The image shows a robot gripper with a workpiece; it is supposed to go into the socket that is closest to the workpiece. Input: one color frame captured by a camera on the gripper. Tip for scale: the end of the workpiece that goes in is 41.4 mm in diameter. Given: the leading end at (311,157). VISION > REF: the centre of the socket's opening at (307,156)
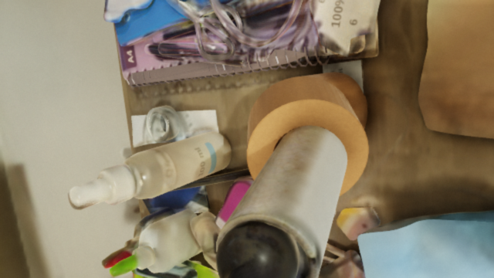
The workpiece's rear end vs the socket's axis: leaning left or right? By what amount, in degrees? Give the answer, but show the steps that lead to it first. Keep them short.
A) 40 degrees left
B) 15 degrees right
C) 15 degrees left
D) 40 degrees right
Leading end at (311,157)
50 mm back along its center line: (294,199)
If it were straight, that would be at (324,209)
The difference has a component of 26.9 px left
At about 2.1 px/mm, that's 26.9 / 2.1 = 12.8 mm
Its rear end leans asin(12.8 / 50) = 15° that way, so its leading end points right
=> C
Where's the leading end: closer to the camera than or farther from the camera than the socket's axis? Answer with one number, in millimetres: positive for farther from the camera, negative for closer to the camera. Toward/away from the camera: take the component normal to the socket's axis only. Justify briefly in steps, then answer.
Leading end at (311,157), socket at (307,156)
Gap along the axis ≈ 7.9 mm
Pushed straight in, it lands at (309,151)
Its miss has a component of 4.5 px closer to the camera
Scale that way ≈ 1.44 px/mm
Offset = 4.5 / 1.44 = 3.1 mm
=> -3.1
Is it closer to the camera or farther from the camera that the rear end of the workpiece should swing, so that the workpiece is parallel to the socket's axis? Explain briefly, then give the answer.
Leading end at (311,157)
50 mm back along its center line: (294,199)
If it were straight, that would be at (324,209)
The difference has a component of 12.9 px closer to the camera
At about 1.72 px/mm, that's 12.9 / 1.72 = 7.5 mm
Its rear end leans asin(7.5 / 50) = 9° that way, so its leading end points farther from the camera
=> Farther
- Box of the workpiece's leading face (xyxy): [277, 125, 347, 188]
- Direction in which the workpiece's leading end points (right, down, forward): [0.30, -0.36, 0.88]
